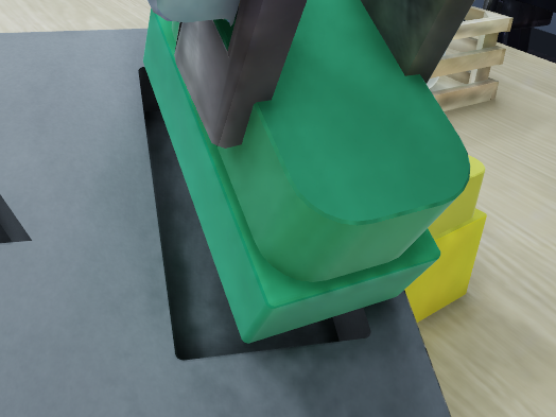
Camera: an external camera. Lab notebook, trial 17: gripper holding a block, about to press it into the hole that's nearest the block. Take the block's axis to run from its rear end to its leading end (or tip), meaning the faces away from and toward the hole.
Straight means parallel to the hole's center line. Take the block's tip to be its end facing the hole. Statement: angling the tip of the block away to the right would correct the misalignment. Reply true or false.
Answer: true

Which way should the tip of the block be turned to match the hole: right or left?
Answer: Right

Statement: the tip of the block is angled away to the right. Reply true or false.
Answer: false

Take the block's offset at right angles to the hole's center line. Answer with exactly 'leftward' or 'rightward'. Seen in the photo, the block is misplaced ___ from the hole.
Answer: rightward

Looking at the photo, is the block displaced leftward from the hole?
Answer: No

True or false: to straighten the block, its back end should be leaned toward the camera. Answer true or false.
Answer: false

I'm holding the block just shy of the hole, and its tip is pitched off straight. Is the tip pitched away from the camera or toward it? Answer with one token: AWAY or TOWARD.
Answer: AWAY

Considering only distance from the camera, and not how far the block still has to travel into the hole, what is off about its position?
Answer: It is too far from the camera

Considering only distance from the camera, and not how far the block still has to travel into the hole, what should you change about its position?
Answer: Move it closer to the camera

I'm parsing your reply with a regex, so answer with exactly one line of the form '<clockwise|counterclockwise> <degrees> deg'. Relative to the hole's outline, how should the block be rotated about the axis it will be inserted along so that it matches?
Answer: clockwise 10 deg
